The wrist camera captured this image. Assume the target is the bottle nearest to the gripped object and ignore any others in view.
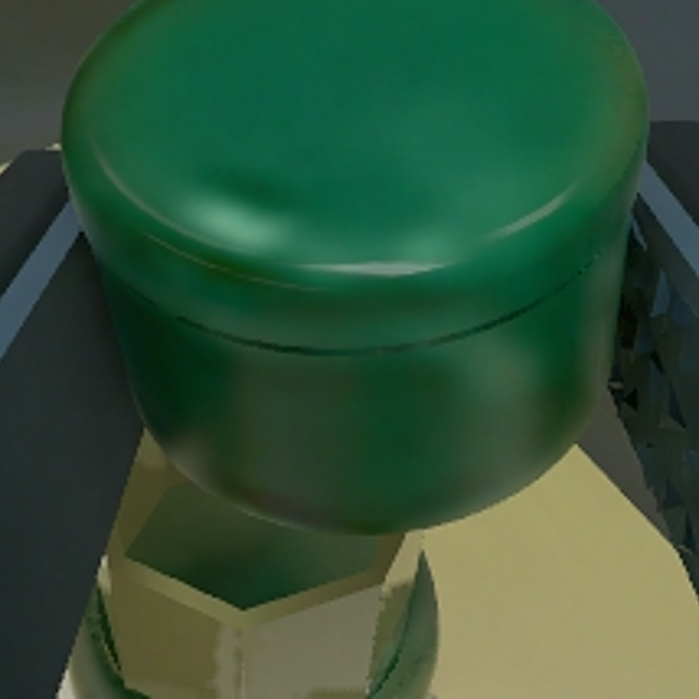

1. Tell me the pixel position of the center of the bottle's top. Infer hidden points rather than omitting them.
[257, 459]
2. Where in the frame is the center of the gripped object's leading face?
[369, 328]
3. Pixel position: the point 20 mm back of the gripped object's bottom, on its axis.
[354, 110]
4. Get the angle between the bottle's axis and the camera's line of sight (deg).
34°
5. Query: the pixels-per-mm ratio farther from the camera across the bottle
10.6
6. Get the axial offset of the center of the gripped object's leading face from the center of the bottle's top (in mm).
17.1 mm
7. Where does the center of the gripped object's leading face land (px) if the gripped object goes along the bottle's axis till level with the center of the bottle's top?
[354, 462]
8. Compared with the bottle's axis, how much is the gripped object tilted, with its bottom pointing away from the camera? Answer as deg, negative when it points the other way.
-2
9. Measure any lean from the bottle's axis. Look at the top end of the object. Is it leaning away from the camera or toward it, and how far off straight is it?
Away from the camera, 2 degrees
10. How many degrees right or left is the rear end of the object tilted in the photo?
7° left.
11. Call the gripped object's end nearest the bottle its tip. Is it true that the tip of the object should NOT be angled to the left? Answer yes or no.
no
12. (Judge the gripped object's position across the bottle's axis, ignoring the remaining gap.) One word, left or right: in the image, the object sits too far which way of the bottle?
right
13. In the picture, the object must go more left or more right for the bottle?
More left
